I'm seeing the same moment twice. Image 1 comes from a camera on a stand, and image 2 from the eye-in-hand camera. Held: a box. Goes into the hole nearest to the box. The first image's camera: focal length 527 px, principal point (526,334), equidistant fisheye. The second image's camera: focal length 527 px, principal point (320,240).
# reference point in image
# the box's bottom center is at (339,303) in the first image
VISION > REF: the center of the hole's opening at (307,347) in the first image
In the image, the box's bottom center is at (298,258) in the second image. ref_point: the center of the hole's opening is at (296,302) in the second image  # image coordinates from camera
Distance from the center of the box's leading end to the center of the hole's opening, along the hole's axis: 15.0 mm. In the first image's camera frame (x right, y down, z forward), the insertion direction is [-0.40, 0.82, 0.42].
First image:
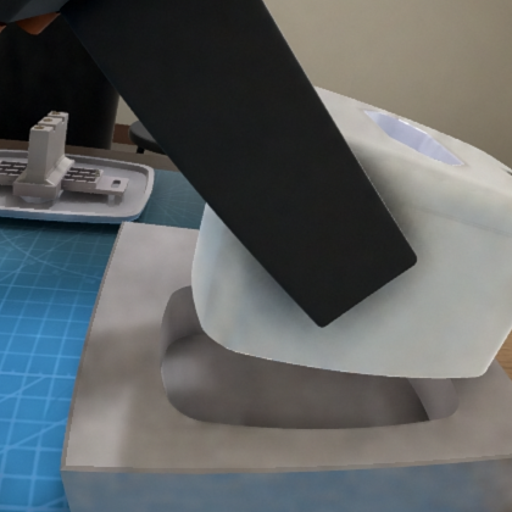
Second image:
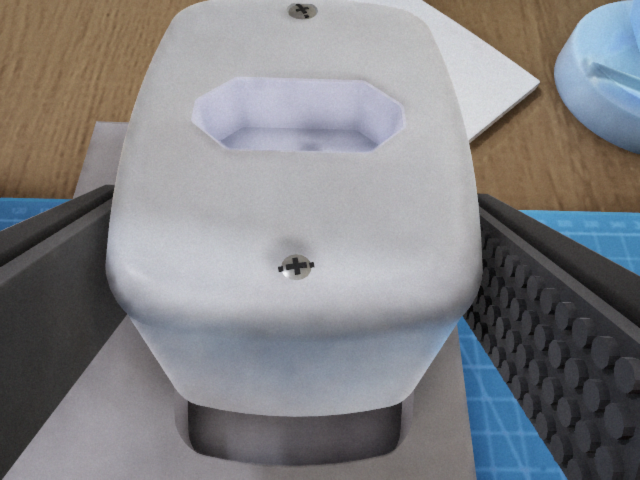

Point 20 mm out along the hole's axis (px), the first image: (323,284)
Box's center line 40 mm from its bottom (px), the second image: (299,142)
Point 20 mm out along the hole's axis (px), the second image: (296,268)
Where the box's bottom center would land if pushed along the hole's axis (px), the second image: (298,284)
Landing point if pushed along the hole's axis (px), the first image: (326,349)
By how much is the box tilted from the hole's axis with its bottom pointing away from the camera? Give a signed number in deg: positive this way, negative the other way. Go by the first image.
-1
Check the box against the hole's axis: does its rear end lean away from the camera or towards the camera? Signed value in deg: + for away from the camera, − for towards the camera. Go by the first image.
+1
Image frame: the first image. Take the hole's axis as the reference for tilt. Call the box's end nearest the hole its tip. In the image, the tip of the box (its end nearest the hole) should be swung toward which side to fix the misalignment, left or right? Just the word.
right
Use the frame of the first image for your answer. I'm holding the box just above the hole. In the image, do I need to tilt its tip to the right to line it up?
Yes
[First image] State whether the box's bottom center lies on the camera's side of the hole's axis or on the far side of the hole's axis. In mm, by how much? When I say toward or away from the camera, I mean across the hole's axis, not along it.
Far side, 1.5 mm
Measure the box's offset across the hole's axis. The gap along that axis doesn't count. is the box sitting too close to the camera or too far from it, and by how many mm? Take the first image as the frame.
too far from the camera, 1.5 mm
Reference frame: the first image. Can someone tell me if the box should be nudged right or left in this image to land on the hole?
It should be nudged left.
